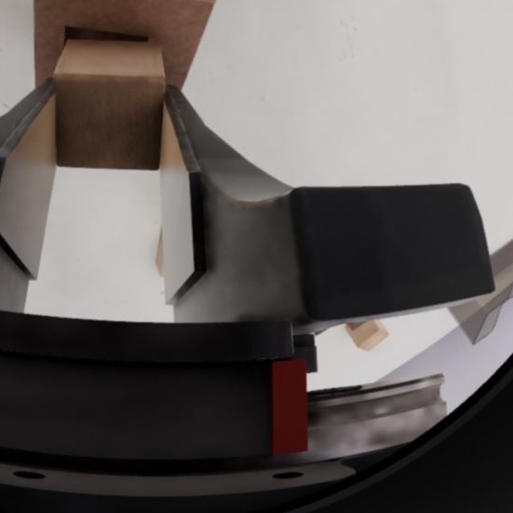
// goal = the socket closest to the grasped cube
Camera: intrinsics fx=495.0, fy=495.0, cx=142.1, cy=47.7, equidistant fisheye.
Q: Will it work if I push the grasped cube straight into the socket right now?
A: No. Swing the grasped cube's rear end 31.1° to the far side, pivoting on its leading end. Roll it 7.3° clockwise, as seen from its rear end. Move the grasped cube 4 mm left. Then slide it straight in.
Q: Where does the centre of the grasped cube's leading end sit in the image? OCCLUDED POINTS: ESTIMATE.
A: (112, 82)
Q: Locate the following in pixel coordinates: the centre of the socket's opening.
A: (103, 61)
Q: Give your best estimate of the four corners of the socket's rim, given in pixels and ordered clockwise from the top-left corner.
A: (59, 25), (157, 38), (142, 93), (57, 81)
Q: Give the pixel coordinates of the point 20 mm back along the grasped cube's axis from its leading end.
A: (109, 109)
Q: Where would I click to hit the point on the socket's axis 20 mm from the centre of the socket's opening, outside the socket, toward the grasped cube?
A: (98, 110)
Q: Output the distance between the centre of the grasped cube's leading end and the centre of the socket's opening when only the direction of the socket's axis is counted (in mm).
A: 9
